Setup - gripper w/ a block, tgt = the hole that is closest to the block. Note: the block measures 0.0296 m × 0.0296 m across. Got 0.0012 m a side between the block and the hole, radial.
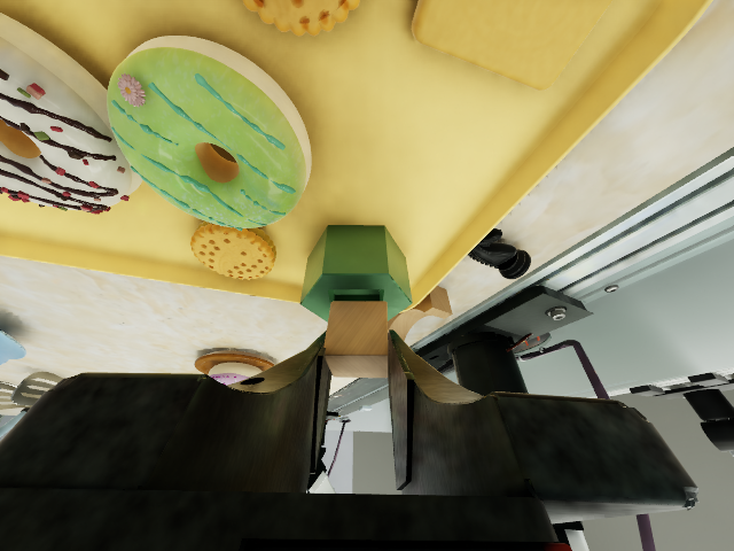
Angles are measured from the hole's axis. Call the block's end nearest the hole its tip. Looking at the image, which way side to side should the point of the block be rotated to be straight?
Left
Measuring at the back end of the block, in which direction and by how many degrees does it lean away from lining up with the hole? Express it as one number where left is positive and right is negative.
+3°
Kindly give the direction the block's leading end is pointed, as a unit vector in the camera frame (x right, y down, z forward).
[0.04, -0.75, 0.65]
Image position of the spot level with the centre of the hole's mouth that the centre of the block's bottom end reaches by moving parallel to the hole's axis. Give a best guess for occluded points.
(360, 299)
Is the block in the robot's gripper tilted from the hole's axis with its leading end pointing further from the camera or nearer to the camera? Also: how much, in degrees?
further, 3°
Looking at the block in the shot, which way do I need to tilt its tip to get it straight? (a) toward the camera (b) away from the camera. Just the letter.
a
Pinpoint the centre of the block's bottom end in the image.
(361, 315)
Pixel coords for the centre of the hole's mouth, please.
(356, 304)
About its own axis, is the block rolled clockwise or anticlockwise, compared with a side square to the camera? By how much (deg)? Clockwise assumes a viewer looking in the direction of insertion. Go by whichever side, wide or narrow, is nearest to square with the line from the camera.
anticlockwise, 7°
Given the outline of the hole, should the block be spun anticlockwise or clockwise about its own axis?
clockwise
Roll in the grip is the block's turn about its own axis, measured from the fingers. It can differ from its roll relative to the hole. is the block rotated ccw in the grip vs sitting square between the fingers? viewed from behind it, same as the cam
yes
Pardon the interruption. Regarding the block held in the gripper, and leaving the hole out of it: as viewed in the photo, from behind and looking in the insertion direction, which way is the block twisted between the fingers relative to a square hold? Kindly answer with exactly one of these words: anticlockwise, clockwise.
anticlockwise
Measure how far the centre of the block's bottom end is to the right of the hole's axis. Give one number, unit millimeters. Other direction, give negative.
3
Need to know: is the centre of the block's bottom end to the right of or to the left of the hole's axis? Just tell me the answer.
right
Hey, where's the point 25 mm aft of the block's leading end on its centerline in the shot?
(358, 358)
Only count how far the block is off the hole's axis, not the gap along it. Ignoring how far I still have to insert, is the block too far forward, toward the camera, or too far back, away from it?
It's too far forward.
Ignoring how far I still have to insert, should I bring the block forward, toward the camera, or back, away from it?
I should bring it back.
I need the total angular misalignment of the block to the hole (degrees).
5°
